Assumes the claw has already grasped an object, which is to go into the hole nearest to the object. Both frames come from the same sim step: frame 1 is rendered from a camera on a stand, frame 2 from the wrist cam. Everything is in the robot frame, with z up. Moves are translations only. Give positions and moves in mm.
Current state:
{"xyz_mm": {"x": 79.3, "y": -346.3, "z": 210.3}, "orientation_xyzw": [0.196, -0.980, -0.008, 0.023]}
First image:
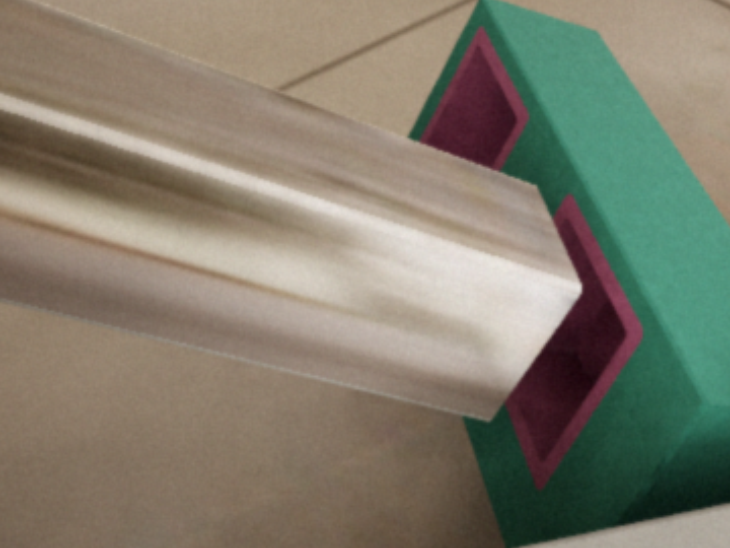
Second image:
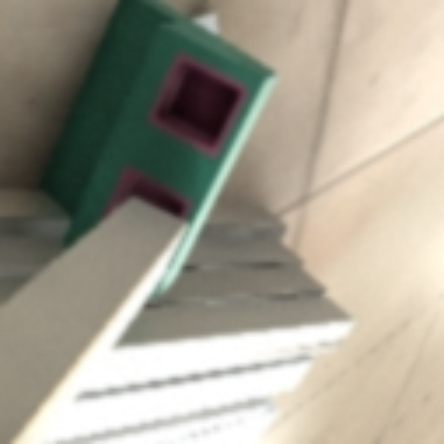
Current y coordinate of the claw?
-346.3
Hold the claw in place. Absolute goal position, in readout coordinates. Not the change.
{"x": 79.3, "y": -346.3, "z": 210.3}
